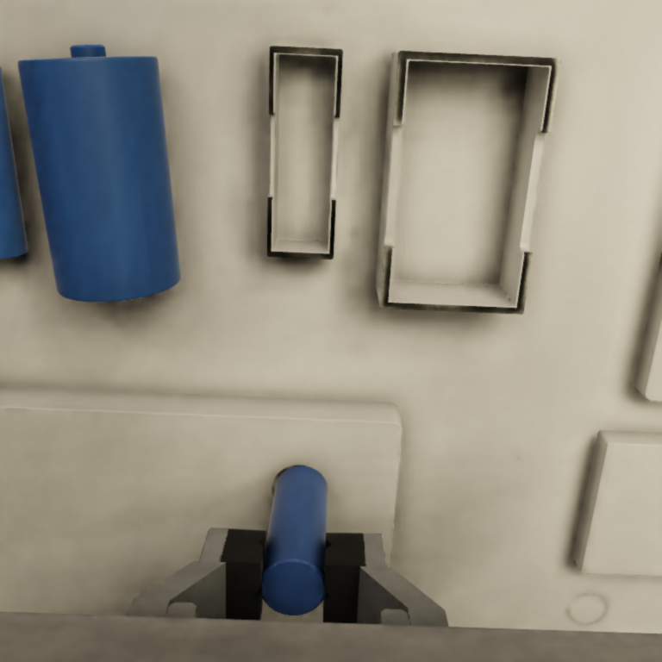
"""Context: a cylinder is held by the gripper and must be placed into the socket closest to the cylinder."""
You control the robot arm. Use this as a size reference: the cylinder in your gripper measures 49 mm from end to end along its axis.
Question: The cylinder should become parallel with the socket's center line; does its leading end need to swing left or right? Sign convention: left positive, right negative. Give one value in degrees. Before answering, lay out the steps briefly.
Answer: Leading end at (301, 488)
30 mm back along its center line: (296, 544)
If it were straight, that would be at (297, 552)
The difference has a component of 1.0 px left
At about 3.75 px/mm, that's 1.0 / 3.75 = 0.3 mm
Its back end leans asin(0.3 / 30) = 1° that way, so its leading end points right
=> 1
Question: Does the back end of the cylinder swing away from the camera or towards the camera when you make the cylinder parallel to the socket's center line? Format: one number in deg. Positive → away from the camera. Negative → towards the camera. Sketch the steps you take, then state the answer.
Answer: Leading end at (301, 488)
30 mm back along its center line: (296, 544)
If it were straight, that would be at (297, 552)
The difference has a component of 8.0 px towards the camera
At about 3.09 px/mm, that's 8.0 / 3.09 = 2.6 mm
Its back end leans asin(2.6 / 30) = 5° that way, so its leading end points away from the camera
=> 5
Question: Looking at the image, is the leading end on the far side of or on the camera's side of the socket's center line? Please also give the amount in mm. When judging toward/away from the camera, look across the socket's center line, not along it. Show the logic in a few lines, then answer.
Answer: Leading end at (301, 488), socket at (299, 489)
Gap along the axis ≈ 3.6 mm
Pushed straight in, it lands at (302, 482)
Its miss has a component of 7.5 px towards the camera
Scale that way ≈ 2.75 px/mm
Offset = 7.5 / 2.75 = 2.7 mm
=> 2.7 mm to the camera's side
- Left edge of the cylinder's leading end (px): (275, 487)
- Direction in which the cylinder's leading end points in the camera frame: [0.00, -0.28, 0.96]
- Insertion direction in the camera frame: [0.00, -0.36, 0.93]
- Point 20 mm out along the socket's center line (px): (296, 529)
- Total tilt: 5 degrees
